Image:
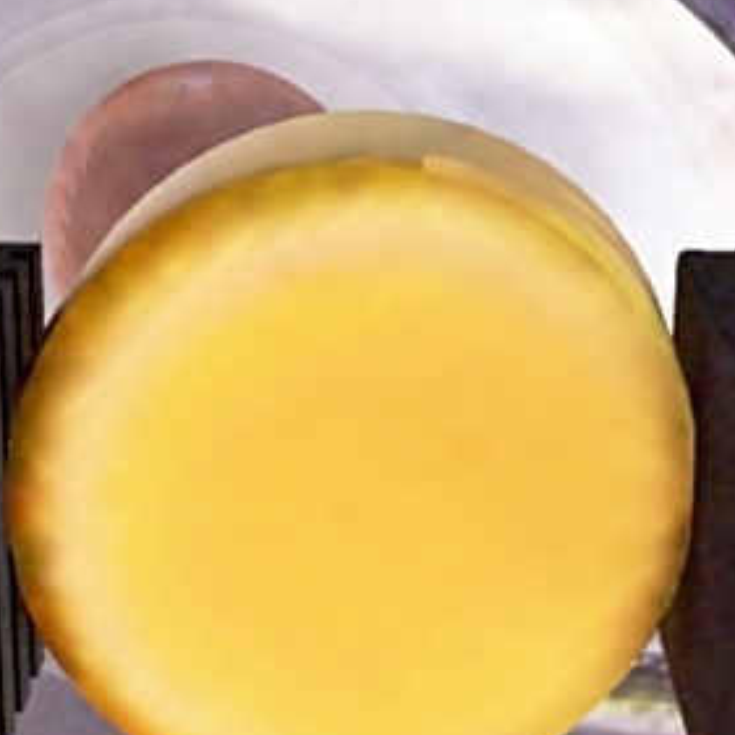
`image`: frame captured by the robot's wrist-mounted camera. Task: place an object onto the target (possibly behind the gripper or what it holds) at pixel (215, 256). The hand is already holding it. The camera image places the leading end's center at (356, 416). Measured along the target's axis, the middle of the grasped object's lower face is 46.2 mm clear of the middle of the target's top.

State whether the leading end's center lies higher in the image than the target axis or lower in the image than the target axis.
Higher
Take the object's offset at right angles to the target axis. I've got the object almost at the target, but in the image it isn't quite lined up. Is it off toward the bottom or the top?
top
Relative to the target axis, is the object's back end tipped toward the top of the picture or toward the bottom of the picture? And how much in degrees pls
0°
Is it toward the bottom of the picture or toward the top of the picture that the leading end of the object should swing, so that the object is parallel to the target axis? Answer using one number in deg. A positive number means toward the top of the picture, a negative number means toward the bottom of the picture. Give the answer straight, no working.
0
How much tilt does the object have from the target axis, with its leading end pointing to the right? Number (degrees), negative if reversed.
8
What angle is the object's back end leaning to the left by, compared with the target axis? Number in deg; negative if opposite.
8
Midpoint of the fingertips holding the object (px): (356, 446)
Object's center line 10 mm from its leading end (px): (355, 482)
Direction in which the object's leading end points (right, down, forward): [0.01, -0.34, 0.94]
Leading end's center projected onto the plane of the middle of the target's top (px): (264, 216)
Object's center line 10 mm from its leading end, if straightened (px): (386, 481)
